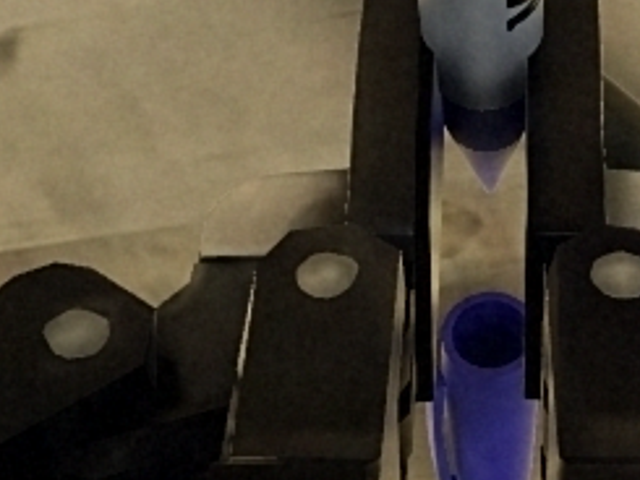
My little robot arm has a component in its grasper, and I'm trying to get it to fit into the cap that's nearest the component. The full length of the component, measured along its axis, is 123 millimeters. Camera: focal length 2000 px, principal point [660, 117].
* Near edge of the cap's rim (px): [491, 368]
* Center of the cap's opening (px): [490, 334]
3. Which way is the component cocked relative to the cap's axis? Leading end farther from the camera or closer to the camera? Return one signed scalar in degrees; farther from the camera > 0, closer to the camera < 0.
10
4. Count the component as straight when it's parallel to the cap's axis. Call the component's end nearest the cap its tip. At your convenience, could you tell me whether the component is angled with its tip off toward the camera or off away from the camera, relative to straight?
Away
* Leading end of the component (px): [490, 189]
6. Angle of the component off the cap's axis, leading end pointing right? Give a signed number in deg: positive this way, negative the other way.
1
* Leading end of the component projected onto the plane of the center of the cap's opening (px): [492, 320]
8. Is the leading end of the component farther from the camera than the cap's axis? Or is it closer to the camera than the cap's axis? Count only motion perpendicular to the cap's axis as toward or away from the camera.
Farther
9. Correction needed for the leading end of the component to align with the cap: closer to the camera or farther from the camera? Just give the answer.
Closer
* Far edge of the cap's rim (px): [489, 300]
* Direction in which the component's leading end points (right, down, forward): [-0.06, 0.42, 0.90]
